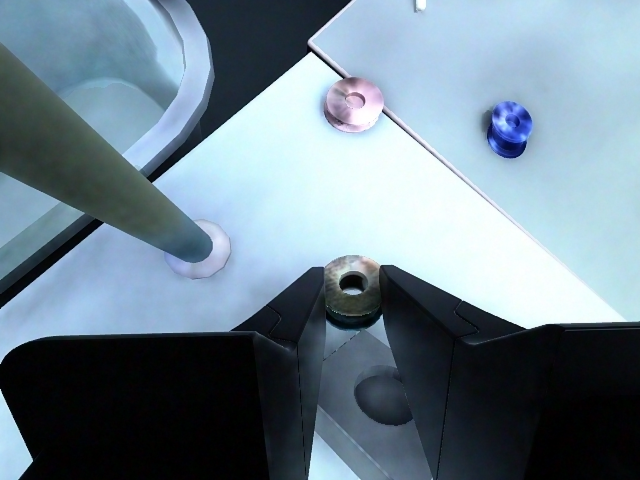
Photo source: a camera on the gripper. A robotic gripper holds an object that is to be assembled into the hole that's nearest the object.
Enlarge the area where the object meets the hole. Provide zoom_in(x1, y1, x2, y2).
zoom_in(230, 230, 470, 470)
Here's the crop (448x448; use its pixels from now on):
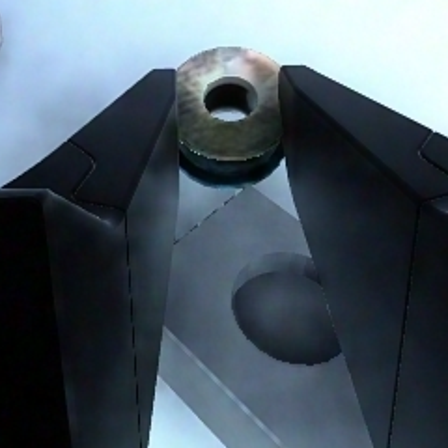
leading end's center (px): (226, 133)
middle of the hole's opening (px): (293, 304)
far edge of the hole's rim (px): (298, 252)
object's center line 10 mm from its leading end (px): (225, 104)
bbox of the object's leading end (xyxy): [165, 82, 289, 190]
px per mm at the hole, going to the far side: 4.5
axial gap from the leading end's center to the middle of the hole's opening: 33.2 mm
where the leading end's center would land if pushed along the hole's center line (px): (212, 249)
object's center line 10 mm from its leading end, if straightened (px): (231, 91)
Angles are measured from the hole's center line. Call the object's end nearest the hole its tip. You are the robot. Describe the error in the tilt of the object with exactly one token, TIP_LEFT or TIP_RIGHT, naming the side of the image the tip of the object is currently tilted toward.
TIP_RIGHT
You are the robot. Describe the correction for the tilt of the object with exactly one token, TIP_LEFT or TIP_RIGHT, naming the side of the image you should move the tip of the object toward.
TIP_LEFT
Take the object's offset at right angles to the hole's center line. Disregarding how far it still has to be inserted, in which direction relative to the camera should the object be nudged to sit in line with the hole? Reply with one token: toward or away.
toward
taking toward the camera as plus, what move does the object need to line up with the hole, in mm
+8.0 mm
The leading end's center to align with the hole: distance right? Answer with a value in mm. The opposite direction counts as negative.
17.7
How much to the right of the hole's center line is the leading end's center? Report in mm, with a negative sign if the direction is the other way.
-17.7
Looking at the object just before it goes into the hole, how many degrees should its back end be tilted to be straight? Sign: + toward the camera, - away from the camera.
-18.1°
